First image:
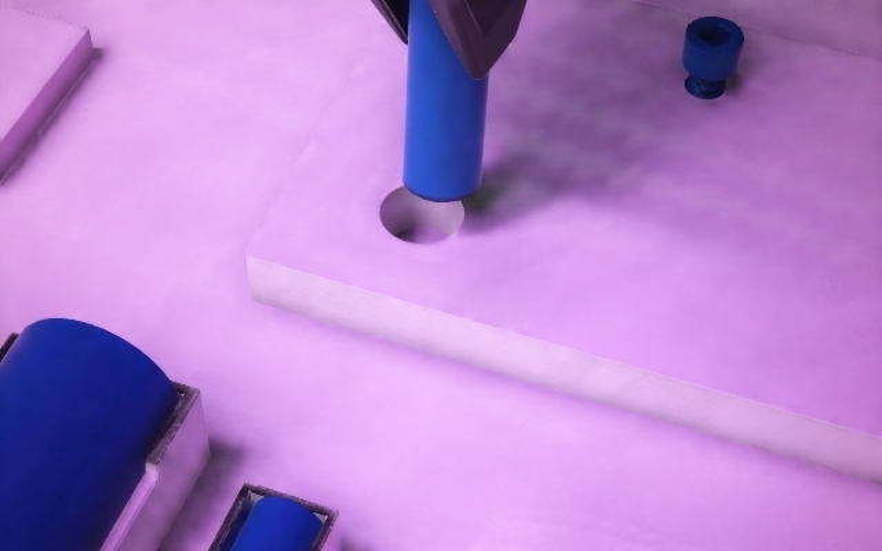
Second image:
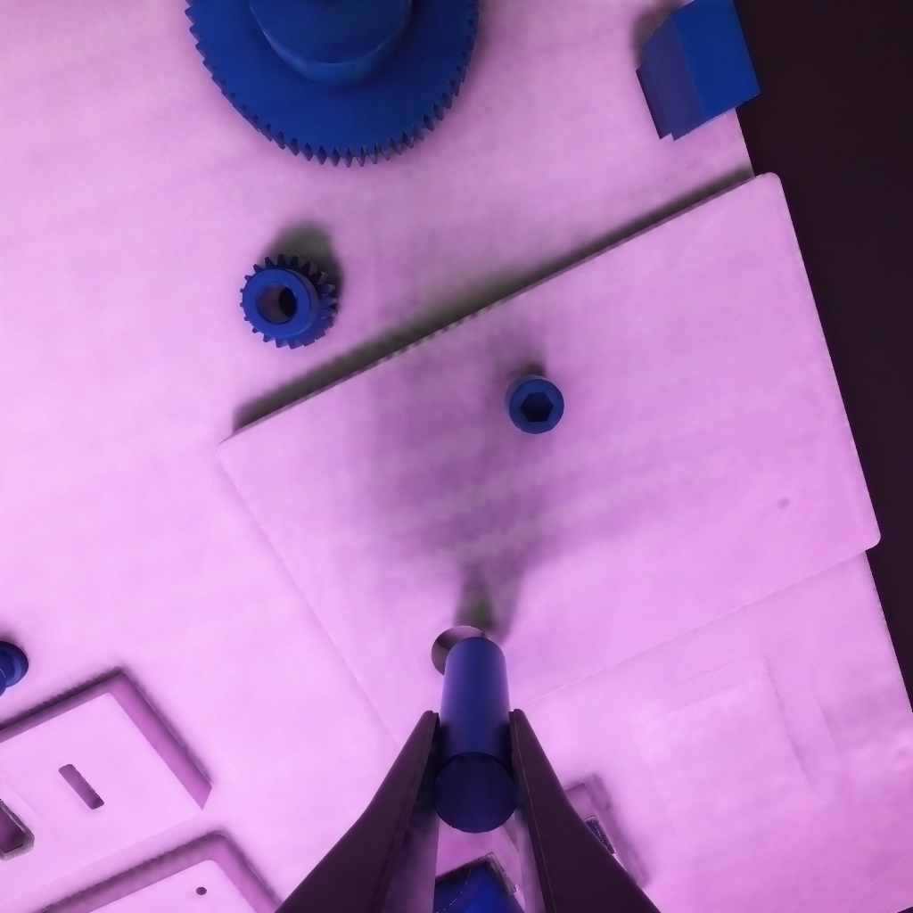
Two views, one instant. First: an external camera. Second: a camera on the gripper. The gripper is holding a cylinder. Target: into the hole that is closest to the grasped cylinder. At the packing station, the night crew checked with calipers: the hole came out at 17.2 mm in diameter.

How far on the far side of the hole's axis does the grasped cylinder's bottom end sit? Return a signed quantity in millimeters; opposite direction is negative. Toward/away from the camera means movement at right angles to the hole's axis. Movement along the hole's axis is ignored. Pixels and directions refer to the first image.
-0.2
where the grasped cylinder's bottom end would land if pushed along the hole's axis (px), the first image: (441, 213)
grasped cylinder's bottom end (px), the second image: (475, 664)
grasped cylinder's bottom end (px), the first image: (441, 181)
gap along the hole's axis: 9.3 mm

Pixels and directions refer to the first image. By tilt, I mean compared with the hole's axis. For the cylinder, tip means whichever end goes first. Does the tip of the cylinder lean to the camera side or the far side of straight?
It leans to the camera side, by 11°.

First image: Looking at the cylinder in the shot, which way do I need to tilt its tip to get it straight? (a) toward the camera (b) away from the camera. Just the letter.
b
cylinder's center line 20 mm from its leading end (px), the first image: (446, 96)
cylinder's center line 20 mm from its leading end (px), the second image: (475, 705)
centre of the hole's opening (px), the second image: (462, 653)
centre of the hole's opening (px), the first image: (421, 212)
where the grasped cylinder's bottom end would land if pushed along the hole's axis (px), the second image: (472, 644)

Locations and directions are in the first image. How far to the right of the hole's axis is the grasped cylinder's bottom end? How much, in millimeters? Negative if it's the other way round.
4.0
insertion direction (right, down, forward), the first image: [-0.01, 0.66, 0.75]
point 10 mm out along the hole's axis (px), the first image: (421, 177)
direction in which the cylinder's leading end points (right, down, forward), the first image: [-0.05, 0.79, 0.61]

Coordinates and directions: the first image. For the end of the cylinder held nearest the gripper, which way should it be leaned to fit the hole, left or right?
left

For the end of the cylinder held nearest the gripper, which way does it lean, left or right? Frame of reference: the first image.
right

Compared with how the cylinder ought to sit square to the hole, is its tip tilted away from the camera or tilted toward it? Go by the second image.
Away from the camera
